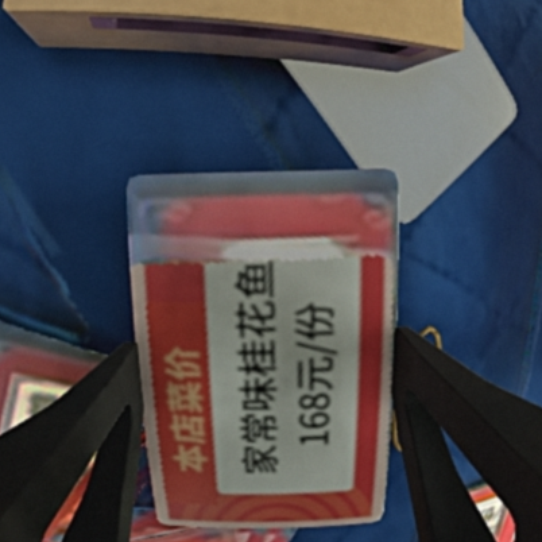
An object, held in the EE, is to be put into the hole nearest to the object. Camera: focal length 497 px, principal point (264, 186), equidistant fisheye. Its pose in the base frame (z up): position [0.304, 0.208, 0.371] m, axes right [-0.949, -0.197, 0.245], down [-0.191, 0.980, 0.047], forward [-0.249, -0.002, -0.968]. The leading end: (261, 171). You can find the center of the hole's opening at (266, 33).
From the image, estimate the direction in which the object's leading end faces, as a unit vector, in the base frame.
[0.22, -0.98, -0.03]
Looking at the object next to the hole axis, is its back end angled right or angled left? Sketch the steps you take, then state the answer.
Leading end at (261, 171)
50 mm back along its center line: (266, 386)
If it were straight, that would be at (253, 385)
The difference has a component of 13.3 px right
At about 4.28 px/mm, that's 13.3 / 4.28 = 3.1 mm
Its back end leans asin(3.1 / 50) = 4° that way, so its leading end points left
Answer: right
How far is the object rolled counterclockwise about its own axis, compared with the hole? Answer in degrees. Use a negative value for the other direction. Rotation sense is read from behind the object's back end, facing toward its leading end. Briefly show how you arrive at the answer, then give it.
Across its leading end, its midline runs from (130, 174) to (393, 168)
Matched to the hole, that would run from (125, 174) to (383, 168)
So it's rolled about 13° counterclockwise
Answer: 13
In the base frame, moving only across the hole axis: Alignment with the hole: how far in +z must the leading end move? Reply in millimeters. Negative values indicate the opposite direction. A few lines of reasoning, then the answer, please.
Move right ≈ -0.2 mm, along [-0.96, -0.16, 0.24]
Move away from the camera ≈ -3.2 mm, along [-0.24, -0.04, -0.97]
z: -0.2 × 0.24 + -3.2 × -0.97 = 3.1 mm
Answer: 3.1
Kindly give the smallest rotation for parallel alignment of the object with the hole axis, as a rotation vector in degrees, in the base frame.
[-2, 0, -3]
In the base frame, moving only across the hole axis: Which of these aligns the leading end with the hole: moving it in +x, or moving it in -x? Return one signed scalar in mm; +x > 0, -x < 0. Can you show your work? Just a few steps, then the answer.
Move right ≈ -0.2 mm, along [-0.96, -0.16, 0.24]
Move away from the camera ≈ -3.2 mm, along [-0.24, -0.04, -0.97]
x: -0.2 × -0.96 + -3.2 × -0.24 = 1.0 mm
Answer: 1.0
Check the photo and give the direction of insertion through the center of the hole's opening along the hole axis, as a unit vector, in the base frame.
[0.16, -0.99, 0.00]
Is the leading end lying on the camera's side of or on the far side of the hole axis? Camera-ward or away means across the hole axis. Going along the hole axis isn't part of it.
far side
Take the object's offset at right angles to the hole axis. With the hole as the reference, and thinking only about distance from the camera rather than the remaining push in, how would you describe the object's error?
Further from the camera than the target
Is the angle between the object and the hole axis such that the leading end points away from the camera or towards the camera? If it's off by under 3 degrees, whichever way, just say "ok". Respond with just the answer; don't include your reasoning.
ok
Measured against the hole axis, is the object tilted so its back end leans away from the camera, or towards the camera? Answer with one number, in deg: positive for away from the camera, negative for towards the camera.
-1
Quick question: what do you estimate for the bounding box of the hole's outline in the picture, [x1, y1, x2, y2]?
[112, 18, 409, 53]
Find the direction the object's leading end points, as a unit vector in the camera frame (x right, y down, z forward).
[-0.02, -1.00, -0.03]
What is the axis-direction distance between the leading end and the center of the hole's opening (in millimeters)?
29.8 mm
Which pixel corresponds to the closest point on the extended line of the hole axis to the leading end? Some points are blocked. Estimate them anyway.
(260, 171)
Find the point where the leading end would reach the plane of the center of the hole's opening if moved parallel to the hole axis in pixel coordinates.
(266, 37)
